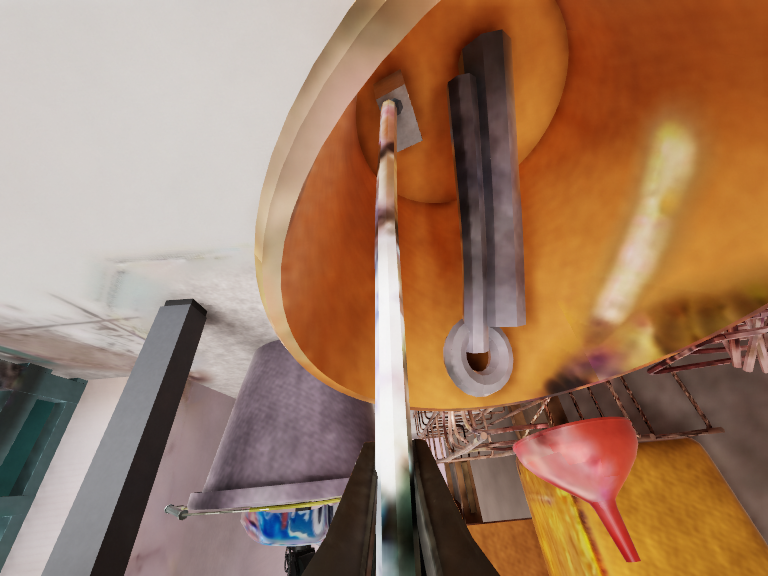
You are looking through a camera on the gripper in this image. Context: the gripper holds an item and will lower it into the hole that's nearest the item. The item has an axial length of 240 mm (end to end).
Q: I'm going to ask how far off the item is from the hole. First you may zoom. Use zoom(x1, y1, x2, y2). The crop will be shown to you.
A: zoom(330, 60, 430, 160)
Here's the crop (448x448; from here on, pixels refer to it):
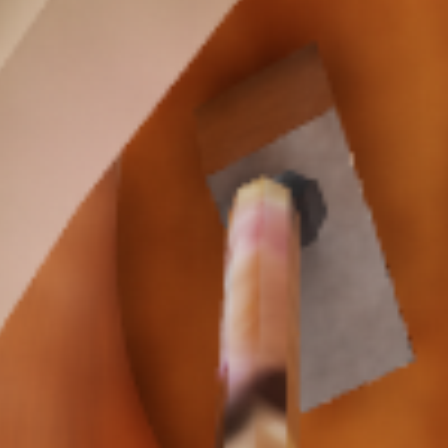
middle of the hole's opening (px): (288, 213)
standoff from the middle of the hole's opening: 1.3 mm
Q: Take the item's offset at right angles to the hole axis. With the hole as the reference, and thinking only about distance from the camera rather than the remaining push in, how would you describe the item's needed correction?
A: Further from the camera
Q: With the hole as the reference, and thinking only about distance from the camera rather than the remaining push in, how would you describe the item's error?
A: Closer to the camera than the target
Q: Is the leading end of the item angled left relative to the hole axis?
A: no
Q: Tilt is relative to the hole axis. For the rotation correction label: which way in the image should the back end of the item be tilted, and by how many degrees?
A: Right, 5°
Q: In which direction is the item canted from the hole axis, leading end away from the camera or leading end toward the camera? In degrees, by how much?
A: 1° toward
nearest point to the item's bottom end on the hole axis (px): (289, 217)
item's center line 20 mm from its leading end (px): (265, 286)
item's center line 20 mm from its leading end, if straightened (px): (276, 280)
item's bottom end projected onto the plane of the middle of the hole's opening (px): (262, 212)
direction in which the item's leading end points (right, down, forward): [0.00, -0.85, 0.53]
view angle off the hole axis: 23°
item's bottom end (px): (263, 216)
